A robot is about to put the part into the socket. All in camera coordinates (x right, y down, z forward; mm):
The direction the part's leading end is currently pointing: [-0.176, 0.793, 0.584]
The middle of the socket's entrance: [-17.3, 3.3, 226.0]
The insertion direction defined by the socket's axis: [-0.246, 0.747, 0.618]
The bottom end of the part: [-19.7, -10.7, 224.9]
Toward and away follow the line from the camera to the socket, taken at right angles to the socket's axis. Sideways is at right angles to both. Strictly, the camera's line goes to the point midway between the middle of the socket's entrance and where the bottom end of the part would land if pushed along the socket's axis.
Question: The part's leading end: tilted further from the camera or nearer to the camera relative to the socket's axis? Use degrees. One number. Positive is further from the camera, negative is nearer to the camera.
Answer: -3

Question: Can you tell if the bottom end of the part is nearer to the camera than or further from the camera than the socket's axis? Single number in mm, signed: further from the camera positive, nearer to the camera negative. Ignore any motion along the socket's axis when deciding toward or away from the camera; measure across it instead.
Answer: 8

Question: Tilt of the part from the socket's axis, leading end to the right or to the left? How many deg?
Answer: 4° right

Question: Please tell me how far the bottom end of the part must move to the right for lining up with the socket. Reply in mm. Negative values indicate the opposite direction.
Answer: 6
